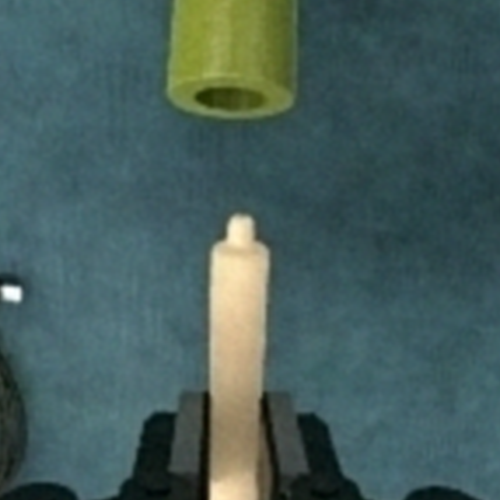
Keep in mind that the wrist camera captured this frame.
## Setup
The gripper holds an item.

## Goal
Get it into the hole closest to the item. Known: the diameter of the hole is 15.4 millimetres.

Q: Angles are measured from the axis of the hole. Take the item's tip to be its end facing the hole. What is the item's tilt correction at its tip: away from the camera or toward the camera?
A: The tip needs 28.9° away from the camera.
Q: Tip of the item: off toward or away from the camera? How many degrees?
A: Toward, 28.9°
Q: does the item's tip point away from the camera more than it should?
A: no
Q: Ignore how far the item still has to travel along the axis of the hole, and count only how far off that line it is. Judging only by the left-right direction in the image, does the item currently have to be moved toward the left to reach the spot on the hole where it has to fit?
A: Yes
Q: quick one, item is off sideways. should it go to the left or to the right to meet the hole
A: to the left
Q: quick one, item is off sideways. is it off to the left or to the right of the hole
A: to the right
